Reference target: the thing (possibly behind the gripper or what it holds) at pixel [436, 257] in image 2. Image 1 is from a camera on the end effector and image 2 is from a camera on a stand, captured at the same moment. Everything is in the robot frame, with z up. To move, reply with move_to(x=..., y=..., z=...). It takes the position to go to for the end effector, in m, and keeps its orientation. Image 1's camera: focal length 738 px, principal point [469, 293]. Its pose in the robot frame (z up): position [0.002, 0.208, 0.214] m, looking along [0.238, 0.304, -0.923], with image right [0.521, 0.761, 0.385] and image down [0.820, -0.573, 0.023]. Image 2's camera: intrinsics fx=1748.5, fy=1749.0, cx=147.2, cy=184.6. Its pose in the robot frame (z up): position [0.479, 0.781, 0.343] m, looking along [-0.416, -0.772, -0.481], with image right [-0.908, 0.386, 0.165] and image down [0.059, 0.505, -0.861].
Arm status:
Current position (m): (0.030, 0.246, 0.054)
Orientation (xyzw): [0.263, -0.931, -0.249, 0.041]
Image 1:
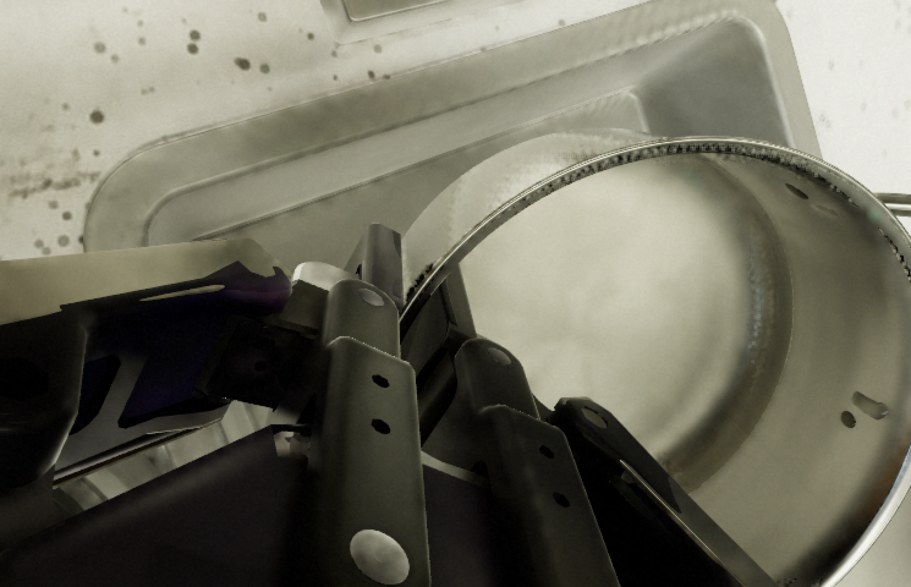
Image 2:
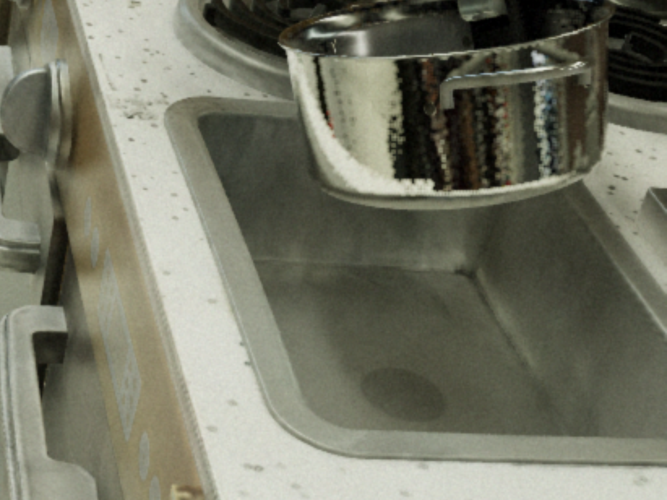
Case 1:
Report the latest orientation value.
[0.263, -0.931, -0.249, 0.041]
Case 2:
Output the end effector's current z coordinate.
0.054 m
